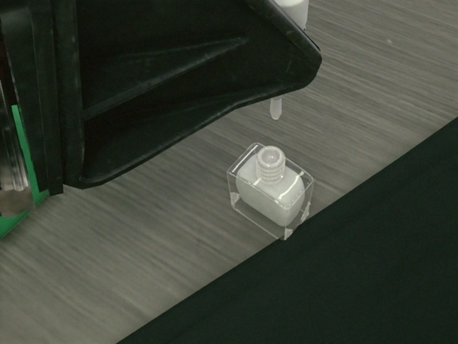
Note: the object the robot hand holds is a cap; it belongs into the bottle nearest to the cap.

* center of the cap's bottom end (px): (275, 117)
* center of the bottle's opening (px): (270, 155)
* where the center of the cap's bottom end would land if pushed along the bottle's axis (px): (274, 146)
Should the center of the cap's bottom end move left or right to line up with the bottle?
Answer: left
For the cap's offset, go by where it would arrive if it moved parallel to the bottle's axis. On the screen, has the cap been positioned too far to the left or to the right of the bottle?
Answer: It has been positioned too far to the right.
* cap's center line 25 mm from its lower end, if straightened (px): (276, 68)
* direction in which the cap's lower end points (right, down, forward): [0.04, 0.55, 0.84]
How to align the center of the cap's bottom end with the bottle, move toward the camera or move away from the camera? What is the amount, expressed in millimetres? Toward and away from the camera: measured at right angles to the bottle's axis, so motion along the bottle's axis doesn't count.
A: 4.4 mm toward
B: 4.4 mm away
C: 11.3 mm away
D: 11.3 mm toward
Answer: A
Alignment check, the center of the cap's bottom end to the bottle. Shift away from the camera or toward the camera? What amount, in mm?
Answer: toward, 4.4 mm
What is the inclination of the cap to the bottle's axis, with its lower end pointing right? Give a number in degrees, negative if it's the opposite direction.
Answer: -1
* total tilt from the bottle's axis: 1 degree
